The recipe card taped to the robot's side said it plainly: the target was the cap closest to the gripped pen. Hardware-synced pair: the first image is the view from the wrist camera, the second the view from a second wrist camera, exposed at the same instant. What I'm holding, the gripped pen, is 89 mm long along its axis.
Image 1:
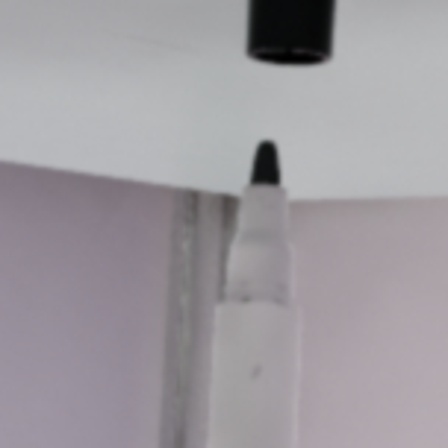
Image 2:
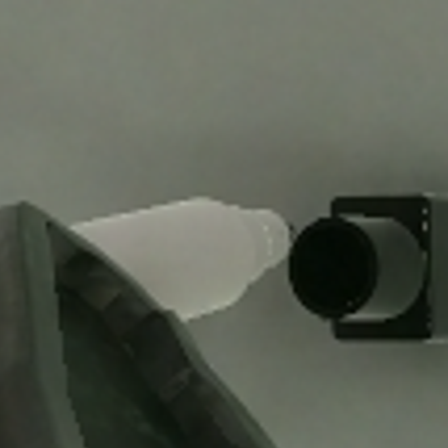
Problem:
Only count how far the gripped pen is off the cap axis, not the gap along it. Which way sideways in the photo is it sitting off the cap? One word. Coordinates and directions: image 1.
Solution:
left
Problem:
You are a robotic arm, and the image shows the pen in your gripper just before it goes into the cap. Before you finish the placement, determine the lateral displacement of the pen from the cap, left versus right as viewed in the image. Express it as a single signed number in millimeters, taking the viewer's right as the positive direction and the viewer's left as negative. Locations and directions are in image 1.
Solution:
-1.9 mm
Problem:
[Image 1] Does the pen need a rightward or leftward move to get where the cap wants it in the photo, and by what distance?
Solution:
Rightward, 1.9 mm
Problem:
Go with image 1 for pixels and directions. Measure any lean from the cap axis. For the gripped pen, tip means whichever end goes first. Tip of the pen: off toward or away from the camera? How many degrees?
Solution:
Away, 8°
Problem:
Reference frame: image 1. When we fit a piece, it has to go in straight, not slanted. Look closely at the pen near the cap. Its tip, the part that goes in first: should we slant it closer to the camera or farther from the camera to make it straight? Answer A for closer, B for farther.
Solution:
A
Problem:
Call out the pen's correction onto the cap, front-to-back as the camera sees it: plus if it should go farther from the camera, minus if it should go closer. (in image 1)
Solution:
-2.5 mm
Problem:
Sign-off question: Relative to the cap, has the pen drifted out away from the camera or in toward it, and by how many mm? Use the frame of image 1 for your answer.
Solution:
Out away from the camera, 2.5 mm
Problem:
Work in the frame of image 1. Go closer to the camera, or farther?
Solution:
Closer.
